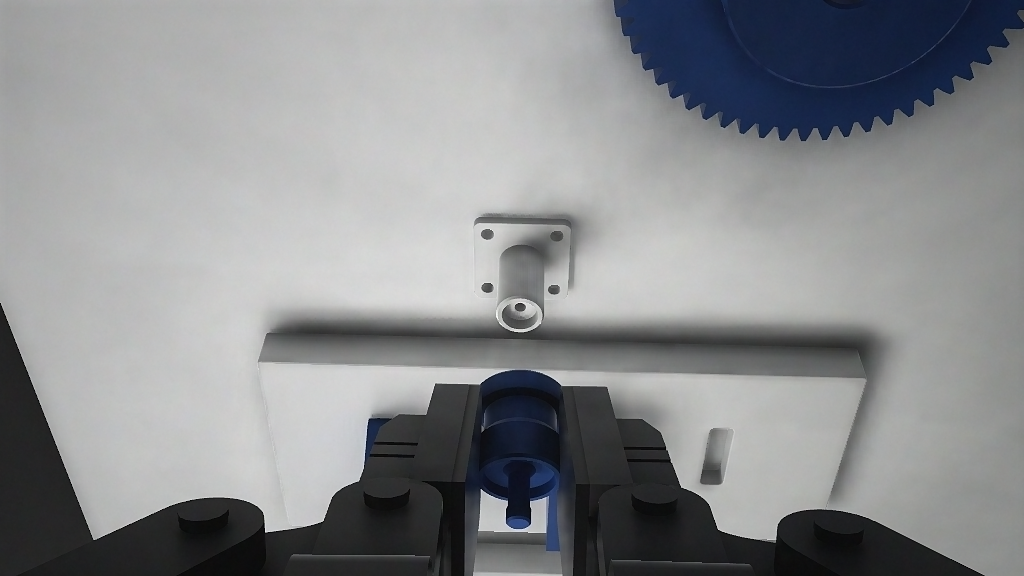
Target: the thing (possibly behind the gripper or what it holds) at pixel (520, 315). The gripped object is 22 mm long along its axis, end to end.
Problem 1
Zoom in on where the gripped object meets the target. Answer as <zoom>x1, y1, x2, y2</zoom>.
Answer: <zoom>370, 230, 690, 550</zoom>
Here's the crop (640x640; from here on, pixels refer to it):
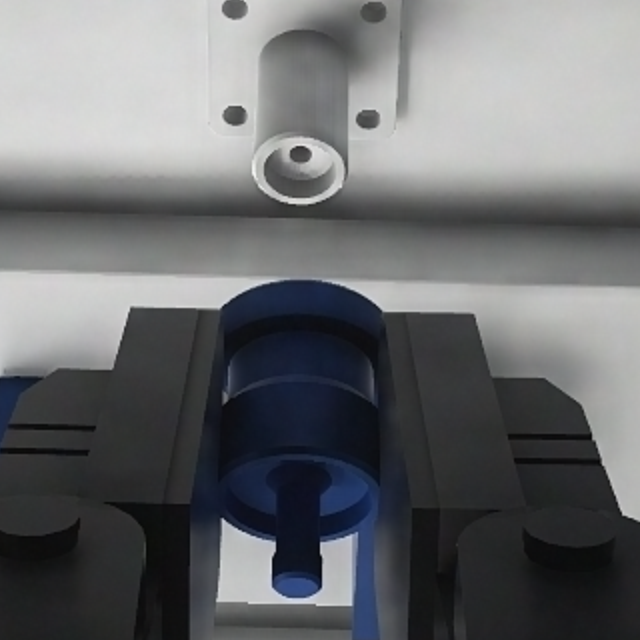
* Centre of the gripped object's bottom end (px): (301, 331)
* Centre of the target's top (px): (300, 171)
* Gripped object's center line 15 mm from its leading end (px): (298, 497)
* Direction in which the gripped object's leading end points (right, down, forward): [0.02, -0.75, 0.66]
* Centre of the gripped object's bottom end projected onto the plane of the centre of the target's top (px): (305, 171)
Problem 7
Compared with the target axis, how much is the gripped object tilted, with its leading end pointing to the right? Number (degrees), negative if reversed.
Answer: -1
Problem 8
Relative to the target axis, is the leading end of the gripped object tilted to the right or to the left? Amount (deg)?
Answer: Left, 1°
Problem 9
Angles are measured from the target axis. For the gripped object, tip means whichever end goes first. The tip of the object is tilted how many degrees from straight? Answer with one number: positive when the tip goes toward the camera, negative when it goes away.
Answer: +9°
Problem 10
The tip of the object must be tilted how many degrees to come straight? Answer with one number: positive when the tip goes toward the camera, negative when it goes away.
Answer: -9°
